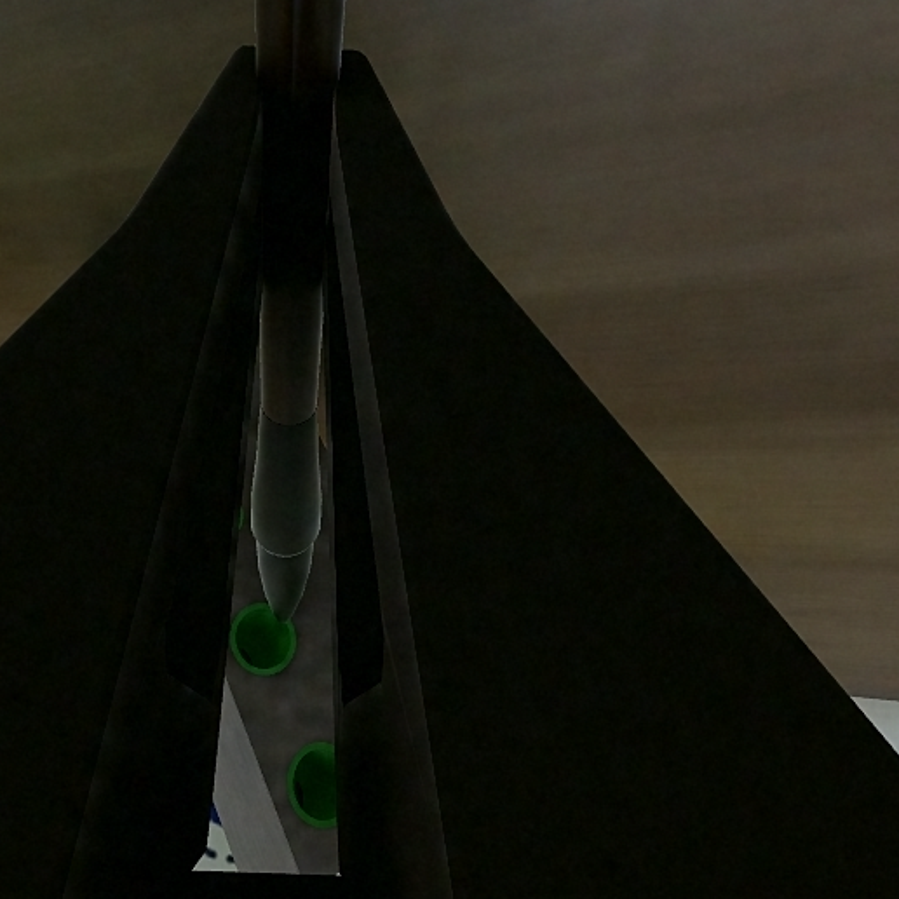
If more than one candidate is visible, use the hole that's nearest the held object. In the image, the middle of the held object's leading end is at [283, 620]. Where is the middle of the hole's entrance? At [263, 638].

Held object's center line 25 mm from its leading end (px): [284, 563]
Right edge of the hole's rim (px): [290, 640]
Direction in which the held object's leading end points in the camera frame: [-0.02, 0.70, 0.71]
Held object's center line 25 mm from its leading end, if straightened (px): [323, 584]
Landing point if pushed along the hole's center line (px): [261, 640]

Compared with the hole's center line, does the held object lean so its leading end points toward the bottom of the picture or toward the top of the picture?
Down

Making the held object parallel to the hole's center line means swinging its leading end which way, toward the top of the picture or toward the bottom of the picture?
Up

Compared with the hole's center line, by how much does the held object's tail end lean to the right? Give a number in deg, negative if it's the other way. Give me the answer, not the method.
-16.4
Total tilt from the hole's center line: 18.2°
